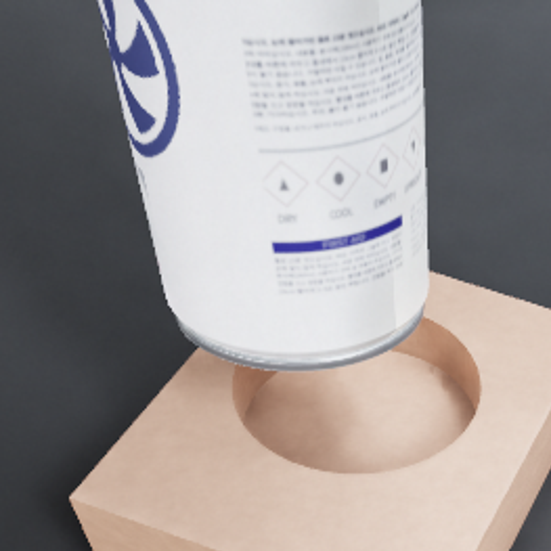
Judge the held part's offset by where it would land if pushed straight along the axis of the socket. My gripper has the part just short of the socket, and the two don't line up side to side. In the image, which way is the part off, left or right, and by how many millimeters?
Left, 12 mm

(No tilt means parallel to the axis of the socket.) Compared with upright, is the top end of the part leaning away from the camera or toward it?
away

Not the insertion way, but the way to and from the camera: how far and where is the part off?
4 mm too close to the camera

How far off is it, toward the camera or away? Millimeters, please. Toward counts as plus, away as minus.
+4 mm

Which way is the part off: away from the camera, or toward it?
toward
